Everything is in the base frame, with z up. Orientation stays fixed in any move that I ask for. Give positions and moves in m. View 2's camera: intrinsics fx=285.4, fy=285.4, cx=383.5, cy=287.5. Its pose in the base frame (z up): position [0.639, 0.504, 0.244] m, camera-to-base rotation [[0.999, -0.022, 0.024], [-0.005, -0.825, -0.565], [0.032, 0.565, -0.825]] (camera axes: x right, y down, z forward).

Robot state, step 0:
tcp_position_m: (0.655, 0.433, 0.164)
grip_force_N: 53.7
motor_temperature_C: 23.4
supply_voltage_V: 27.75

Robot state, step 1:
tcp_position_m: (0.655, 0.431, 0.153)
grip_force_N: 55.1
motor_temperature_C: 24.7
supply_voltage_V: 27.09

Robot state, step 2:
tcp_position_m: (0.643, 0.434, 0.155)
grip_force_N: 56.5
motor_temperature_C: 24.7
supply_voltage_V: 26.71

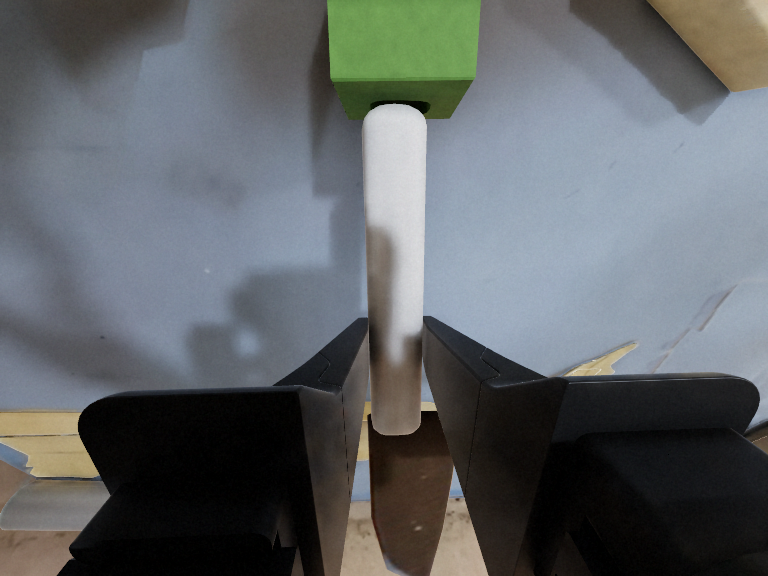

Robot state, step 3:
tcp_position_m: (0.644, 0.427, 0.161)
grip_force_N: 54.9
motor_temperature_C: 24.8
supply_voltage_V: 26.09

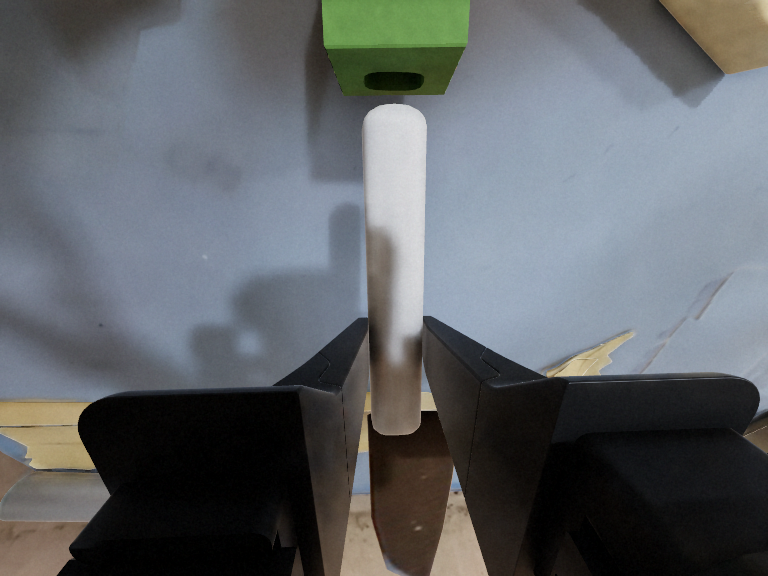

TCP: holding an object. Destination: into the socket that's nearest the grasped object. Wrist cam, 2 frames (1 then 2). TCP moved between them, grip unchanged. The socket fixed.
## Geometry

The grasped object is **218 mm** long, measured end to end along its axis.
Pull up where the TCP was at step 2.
(0.643, 0.434, 0.155)
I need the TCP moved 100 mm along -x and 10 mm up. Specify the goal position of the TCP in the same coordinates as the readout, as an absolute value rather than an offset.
(0.544, 0.427, 0.171)
